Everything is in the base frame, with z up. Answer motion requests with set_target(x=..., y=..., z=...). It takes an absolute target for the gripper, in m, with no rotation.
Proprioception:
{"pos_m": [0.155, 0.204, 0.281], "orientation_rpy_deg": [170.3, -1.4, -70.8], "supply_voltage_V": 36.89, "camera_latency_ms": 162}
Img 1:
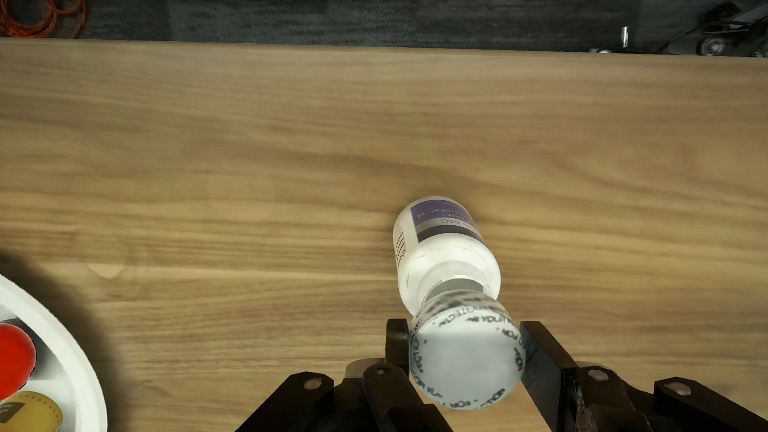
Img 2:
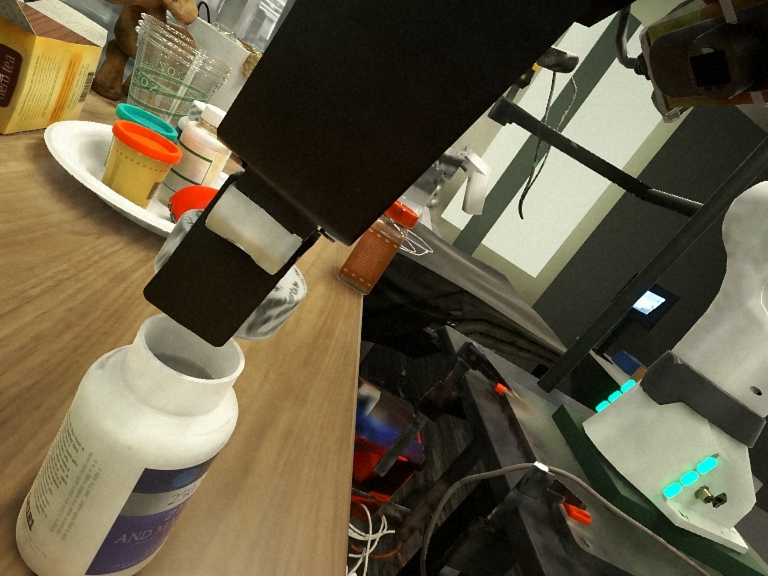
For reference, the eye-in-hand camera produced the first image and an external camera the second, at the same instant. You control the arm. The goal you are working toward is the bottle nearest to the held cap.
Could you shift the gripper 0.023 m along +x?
set_target(x=0.178, y=0.204, z=0.281)

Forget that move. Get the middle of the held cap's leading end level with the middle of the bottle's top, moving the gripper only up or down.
set_target(x=0.155, y=0.204, z=0.264)
